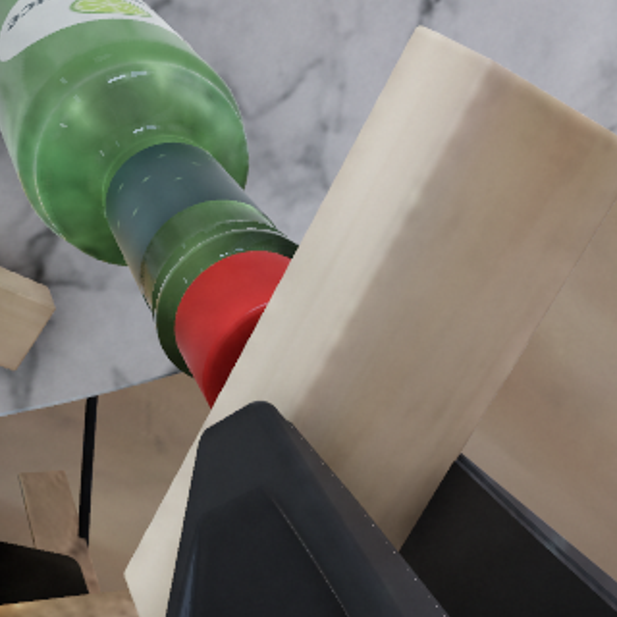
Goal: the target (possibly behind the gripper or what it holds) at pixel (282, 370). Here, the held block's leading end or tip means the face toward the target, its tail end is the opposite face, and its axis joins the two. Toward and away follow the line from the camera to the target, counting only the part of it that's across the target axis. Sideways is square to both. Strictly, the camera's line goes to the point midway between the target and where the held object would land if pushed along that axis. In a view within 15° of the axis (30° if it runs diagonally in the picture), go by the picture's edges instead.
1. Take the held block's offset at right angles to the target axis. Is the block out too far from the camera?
No
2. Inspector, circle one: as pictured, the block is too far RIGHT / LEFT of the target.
Right
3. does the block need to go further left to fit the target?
yes
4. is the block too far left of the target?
no
